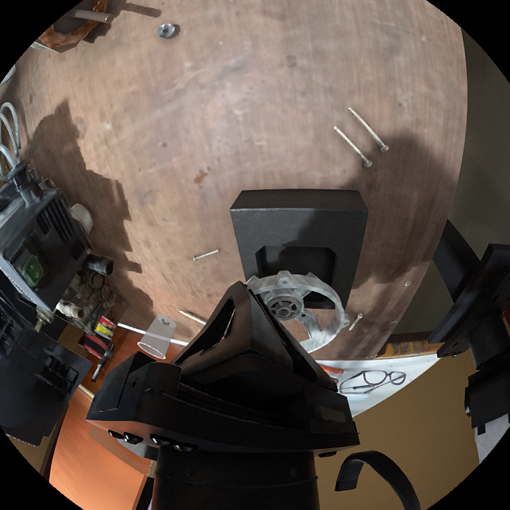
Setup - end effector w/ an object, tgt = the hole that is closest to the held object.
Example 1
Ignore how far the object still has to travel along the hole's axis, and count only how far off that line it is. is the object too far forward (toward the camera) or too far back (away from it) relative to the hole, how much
too far back, 4.2 mm
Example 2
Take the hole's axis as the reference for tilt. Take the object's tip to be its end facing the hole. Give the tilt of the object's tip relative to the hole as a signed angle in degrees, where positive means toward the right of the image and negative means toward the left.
-10°
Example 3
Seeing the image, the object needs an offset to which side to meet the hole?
The right
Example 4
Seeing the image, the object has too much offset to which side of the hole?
The left
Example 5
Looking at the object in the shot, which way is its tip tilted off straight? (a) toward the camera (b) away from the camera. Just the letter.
b
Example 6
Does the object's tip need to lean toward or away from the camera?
It needs to lean toward the camera.
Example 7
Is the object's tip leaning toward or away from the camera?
It's leaning away from the camera.
